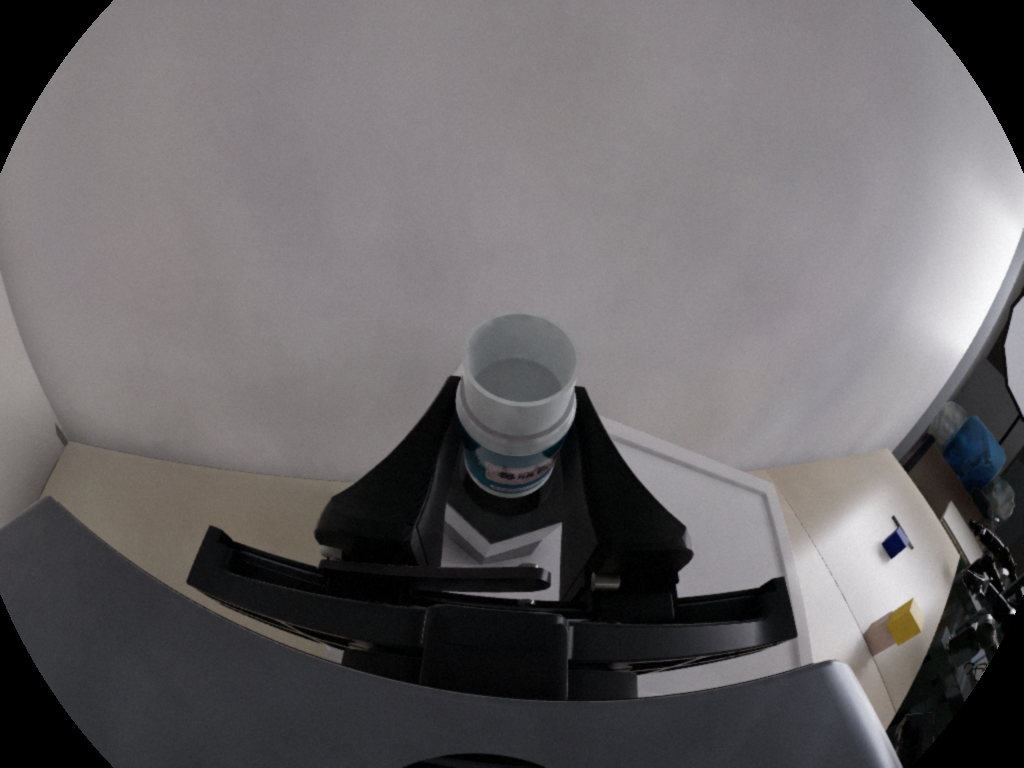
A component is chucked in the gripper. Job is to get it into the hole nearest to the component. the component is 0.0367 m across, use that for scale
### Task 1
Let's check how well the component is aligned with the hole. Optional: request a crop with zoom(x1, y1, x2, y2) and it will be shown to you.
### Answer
zoom(350, 310, 630, 590)
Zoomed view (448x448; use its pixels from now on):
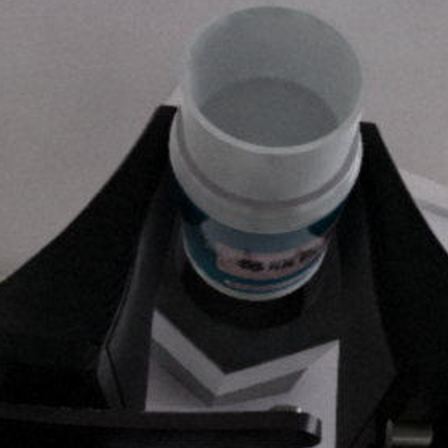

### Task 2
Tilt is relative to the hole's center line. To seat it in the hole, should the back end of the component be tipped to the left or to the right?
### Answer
right

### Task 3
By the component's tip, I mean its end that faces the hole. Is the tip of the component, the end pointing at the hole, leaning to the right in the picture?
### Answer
Yes

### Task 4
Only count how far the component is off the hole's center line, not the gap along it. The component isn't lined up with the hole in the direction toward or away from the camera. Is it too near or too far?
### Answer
Too far

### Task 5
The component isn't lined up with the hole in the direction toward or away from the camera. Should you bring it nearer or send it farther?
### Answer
Nearer
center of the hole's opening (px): (252, 254)
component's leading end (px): (255, 234)
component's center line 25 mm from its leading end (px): (260, 191)
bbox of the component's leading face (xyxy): [184, 171, 324, 301]
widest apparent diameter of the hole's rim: 154 px
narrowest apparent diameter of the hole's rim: 144 px
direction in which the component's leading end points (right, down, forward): [-0.05, 0.54, 0.84]
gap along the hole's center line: 9.2 mm
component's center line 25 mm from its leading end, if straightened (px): (266, 194)
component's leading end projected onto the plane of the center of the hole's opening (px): (251, 245)
